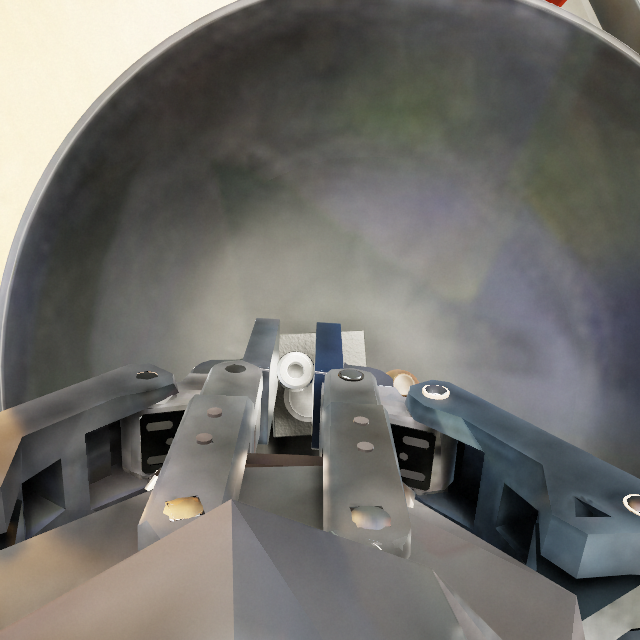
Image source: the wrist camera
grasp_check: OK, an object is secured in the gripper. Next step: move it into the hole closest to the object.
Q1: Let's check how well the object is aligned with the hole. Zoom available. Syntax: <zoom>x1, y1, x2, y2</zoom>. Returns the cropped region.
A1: <zoom>210, 310, 340, 440</zoom>
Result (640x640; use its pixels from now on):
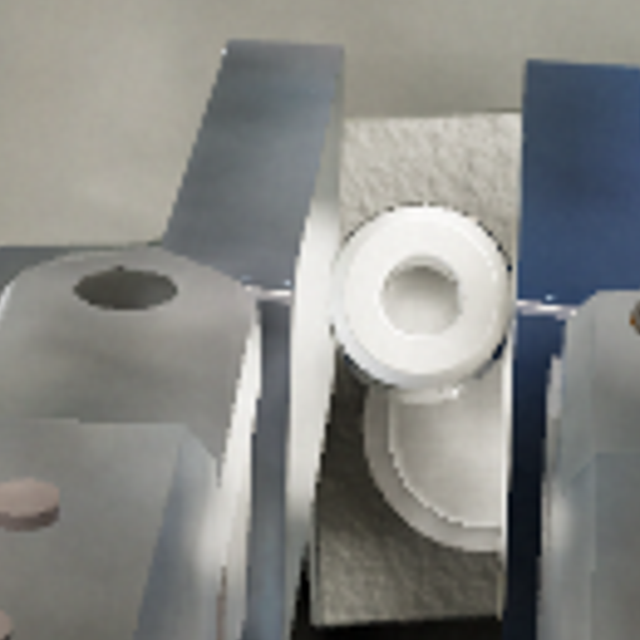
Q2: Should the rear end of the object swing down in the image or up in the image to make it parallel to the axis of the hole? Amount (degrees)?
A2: 0 deg
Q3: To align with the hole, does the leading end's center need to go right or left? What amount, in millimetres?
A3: 5 mm right
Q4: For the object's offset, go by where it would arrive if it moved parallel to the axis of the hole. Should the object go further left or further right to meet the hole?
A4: right
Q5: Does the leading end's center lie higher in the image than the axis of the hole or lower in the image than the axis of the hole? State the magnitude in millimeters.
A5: 6 mm higher
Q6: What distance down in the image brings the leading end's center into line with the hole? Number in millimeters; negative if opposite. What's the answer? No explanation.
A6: +6
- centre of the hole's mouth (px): [486, 426]
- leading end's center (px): [420, 311]
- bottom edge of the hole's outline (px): [486, 527]
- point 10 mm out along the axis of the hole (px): [501, 418]
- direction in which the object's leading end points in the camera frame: [-0.04, 0.17, 0.99]
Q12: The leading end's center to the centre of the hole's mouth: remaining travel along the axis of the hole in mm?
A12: Unclear from nearly end-on: probably 2 to 23 mm. A side view would settle it.
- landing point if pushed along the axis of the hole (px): [411, 322]
